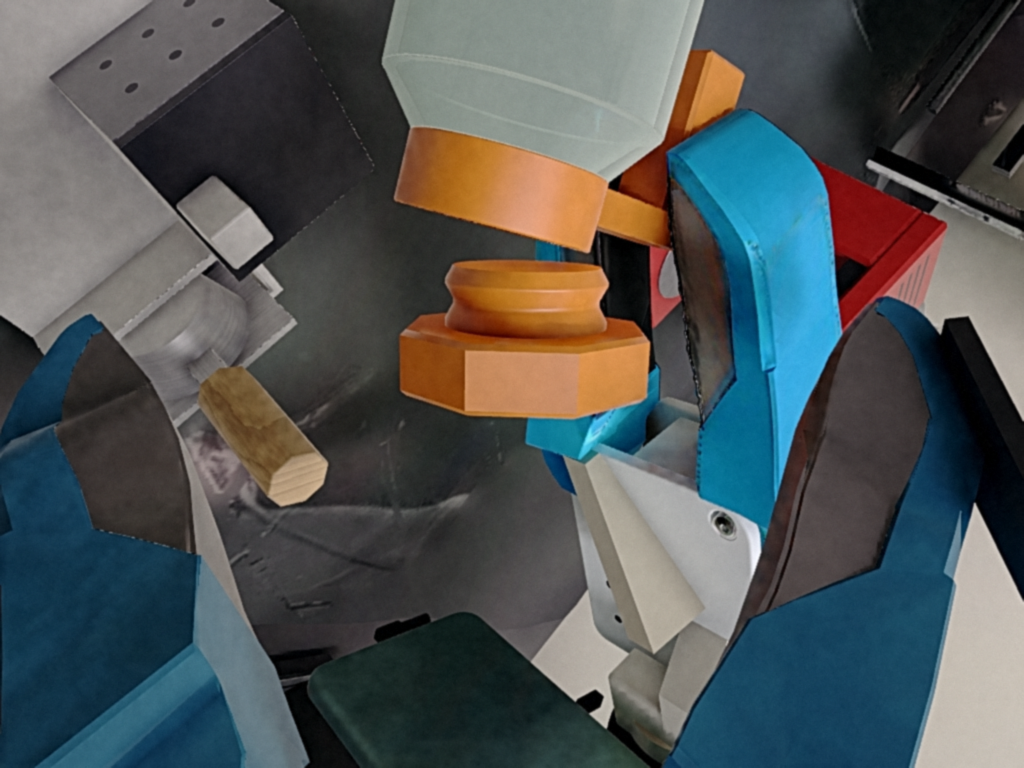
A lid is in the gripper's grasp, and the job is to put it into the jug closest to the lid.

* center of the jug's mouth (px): (492, 227)
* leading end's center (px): (527, 265)
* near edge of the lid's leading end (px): (528, 272)
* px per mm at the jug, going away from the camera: 0.1
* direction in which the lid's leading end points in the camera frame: [0.02, -0.97, -0.23]
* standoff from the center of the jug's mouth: 5.2 mm
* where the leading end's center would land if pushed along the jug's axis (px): (534, 238)
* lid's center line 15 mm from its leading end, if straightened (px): (506, 344)

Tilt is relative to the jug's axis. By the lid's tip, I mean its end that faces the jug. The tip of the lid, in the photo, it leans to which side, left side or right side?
left

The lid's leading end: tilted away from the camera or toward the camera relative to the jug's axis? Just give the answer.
toward

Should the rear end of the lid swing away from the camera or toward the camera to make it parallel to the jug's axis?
toward

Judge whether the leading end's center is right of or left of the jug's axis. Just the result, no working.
right

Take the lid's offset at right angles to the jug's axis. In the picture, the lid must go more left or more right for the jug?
More left
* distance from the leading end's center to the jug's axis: 16.3 mm
